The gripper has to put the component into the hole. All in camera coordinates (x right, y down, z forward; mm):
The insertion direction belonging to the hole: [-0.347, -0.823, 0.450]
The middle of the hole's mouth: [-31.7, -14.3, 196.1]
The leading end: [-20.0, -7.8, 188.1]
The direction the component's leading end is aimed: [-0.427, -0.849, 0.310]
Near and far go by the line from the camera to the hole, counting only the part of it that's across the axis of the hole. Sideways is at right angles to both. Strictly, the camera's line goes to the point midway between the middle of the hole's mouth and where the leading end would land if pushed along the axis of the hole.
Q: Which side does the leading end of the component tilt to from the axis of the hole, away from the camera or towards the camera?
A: towards

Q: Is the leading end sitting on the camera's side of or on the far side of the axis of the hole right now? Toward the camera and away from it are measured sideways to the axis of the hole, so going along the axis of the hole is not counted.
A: camera's side

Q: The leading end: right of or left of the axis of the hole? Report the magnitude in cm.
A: right, 0.8 cm

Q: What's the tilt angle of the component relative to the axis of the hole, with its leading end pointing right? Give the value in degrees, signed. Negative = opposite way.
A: -5
